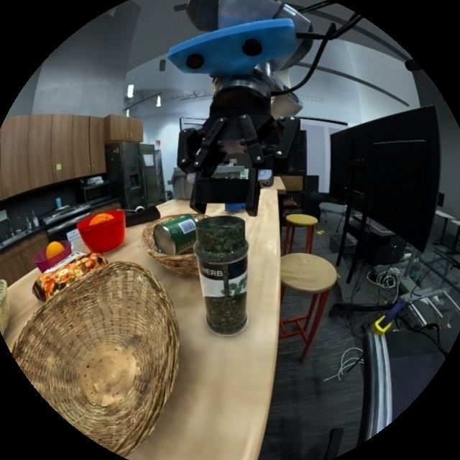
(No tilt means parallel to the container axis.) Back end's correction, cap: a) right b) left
b

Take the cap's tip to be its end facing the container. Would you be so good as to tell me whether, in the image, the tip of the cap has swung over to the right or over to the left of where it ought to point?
It has swung 3° over to the left.

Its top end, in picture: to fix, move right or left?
left

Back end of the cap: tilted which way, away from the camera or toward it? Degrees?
Away from the camera, 8°

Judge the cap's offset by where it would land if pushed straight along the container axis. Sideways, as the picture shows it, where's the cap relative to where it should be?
Too far right

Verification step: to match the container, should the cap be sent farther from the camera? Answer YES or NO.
NO

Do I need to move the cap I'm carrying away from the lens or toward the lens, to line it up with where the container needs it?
I need to move it toward the lens.

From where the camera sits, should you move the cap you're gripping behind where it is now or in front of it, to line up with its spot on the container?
In front
